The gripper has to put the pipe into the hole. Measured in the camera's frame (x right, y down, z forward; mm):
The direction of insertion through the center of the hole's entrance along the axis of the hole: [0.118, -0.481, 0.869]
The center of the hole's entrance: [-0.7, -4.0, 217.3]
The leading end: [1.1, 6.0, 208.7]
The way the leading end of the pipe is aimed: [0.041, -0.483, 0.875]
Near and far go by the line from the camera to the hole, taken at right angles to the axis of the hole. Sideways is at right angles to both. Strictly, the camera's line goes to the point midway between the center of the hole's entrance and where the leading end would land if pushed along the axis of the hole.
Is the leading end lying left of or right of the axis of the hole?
right
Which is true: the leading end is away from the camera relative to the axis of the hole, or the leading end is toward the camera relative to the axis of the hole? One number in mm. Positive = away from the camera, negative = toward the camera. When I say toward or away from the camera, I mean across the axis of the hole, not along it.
4
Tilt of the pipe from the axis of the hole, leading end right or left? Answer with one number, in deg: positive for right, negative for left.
-4
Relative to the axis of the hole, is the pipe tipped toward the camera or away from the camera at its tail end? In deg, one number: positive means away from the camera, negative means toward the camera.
-1
